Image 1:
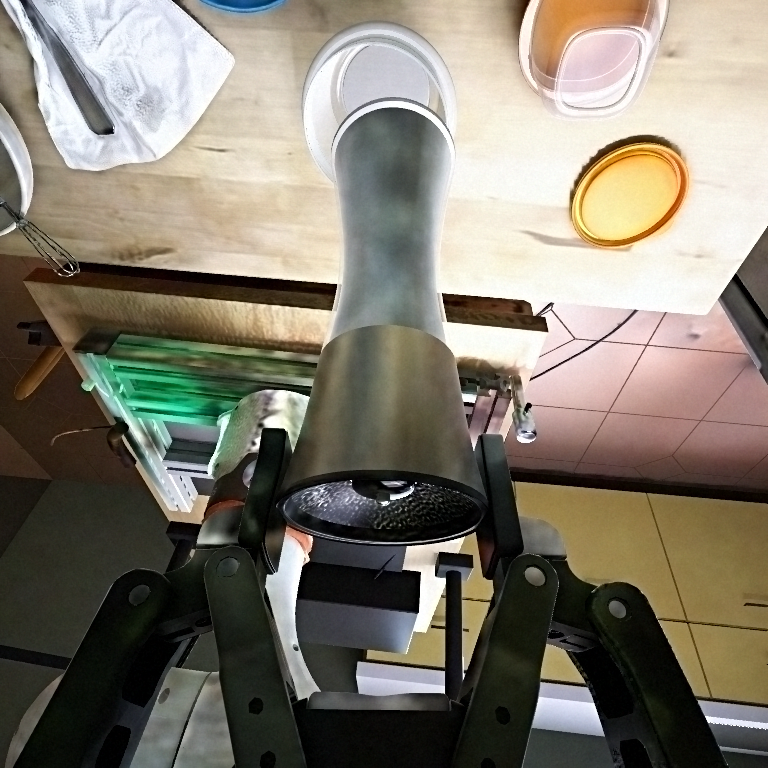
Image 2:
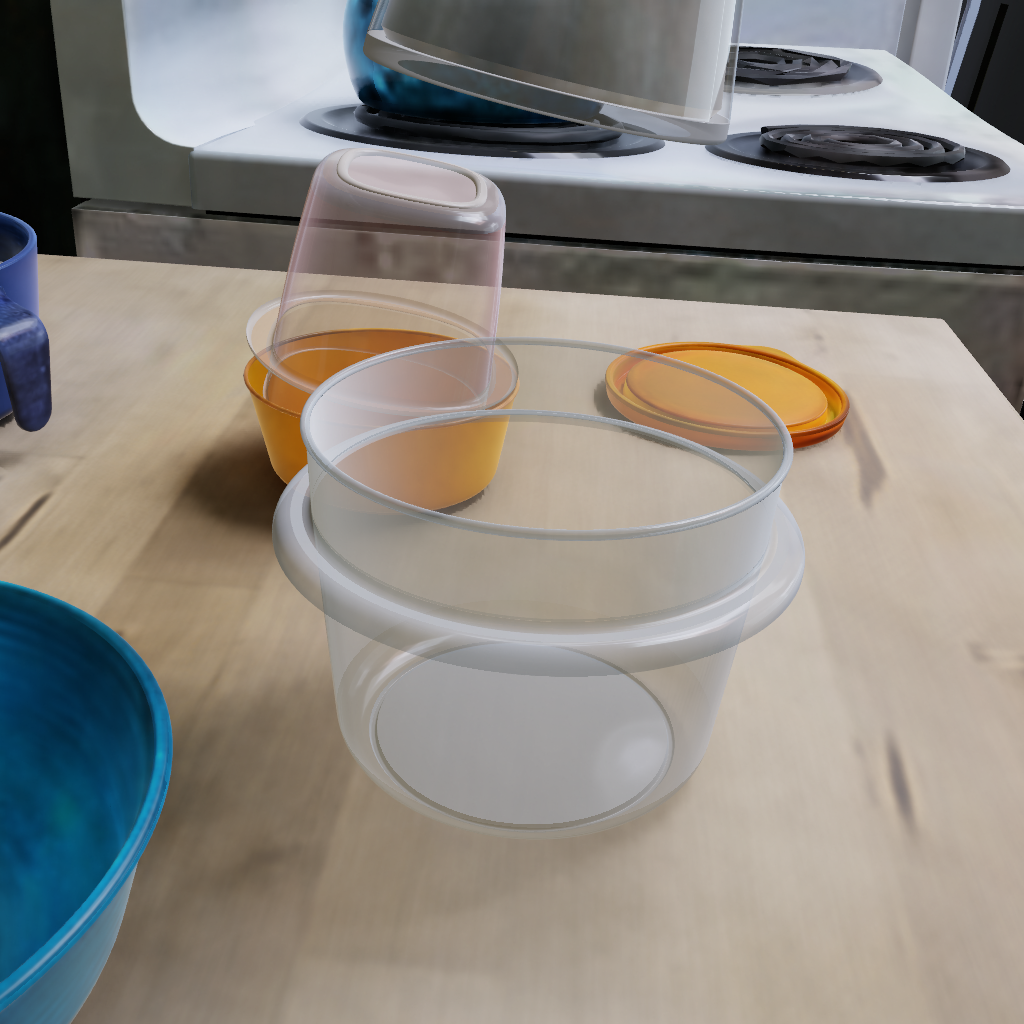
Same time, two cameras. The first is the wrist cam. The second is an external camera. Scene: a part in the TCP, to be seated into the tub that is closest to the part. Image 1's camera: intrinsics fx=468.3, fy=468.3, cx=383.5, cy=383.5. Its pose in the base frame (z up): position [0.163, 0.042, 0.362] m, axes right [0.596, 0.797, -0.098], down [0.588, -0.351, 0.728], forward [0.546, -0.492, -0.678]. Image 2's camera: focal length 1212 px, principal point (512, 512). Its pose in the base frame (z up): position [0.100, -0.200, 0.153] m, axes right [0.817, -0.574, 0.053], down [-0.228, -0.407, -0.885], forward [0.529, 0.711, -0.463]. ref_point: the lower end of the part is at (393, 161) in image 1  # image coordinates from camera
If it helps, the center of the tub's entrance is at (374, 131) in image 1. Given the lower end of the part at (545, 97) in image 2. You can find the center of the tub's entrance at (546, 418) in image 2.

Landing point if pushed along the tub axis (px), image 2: (527, 385)
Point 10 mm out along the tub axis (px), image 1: (372, 137)
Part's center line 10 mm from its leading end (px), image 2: (559, 35)
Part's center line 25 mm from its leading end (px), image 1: (392, 192)
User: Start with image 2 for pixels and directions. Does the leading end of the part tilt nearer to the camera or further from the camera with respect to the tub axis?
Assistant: Nearer
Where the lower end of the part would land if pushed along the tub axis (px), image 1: (400, 125)
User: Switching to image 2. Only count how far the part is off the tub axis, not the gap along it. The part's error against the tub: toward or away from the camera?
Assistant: Away
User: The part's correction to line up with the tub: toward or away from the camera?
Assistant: Toward
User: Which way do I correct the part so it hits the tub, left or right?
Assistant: right
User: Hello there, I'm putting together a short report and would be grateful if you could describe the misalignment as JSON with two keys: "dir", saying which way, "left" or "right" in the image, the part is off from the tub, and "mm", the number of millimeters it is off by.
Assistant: {"dir": "left", "mm": 4}
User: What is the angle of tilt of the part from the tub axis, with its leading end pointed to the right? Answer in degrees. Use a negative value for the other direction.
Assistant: -10
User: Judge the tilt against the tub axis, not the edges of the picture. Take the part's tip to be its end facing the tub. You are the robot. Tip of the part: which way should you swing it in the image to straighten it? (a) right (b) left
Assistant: a
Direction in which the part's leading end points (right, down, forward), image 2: [-0.22, 0.89, 0.39]
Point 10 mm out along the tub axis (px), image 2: (550, 365)
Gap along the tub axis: 52 mm
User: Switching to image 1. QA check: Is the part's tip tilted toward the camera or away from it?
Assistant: The tip is tilted 8° toward the camera.
